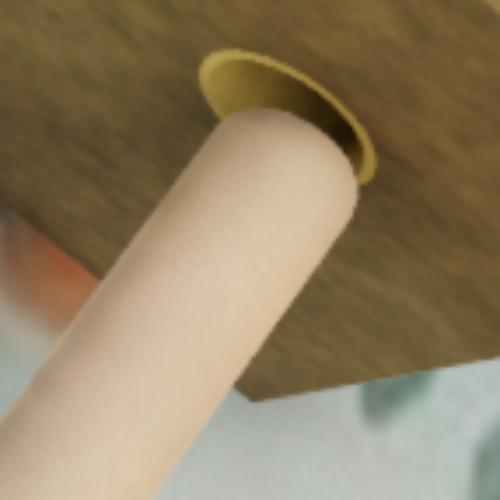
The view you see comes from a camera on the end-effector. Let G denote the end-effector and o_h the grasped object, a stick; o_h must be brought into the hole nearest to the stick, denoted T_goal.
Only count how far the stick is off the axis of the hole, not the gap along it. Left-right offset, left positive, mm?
-2.9 mm
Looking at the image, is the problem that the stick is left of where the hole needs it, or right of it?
It's right of it.
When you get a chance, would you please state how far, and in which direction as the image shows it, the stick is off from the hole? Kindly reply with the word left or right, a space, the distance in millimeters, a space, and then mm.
right 2.9 mm
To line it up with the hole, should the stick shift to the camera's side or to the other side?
the other side
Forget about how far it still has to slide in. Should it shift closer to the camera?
No
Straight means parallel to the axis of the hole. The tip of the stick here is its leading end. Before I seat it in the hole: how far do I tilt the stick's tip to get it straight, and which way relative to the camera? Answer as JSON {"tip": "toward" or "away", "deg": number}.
{"tip": "toward", "deg": 4.0}
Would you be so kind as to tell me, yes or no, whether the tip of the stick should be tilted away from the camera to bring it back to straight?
No
